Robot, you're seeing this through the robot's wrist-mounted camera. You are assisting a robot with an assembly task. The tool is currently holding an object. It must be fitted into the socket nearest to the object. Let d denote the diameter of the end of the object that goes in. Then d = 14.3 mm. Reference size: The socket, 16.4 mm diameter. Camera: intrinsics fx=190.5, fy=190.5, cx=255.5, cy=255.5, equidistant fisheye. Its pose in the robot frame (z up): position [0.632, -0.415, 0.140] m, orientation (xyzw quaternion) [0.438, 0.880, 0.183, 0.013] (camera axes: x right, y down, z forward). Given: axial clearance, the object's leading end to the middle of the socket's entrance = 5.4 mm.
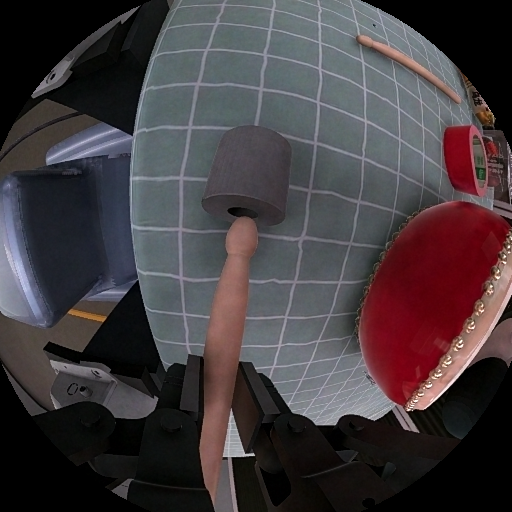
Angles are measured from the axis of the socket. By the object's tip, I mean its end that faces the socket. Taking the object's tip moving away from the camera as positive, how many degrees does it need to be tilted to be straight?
-8°

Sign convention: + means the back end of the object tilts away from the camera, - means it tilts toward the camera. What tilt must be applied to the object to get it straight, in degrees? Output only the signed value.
+8

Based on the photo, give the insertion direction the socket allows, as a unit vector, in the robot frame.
[-0.82, -0.38, -0.42]

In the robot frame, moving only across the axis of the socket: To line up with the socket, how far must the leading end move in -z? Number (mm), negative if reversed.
9.0

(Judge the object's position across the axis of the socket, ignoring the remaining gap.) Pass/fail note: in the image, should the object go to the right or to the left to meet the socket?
To the left

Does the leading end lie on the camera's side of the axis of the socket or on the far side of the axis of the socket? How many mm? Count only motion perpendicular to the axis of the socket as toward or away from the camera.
Camera's side, 9.7 mm

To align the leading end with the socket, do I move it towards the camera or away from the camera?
Away

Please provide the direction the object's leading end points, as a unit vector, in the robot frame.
[-0.78, -0.32, -0.54]
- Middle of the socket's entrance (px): (242, 213)
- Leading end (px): (246, 218)
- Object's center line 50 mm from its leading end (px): (225, 328)
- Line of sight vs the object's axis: 64°
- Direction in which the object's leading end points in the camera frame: [0.16, -0.95, 0.26]
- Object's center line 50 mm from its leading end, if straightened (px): (228, 325)
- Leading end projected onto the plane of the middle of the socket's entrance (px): (248, 207)
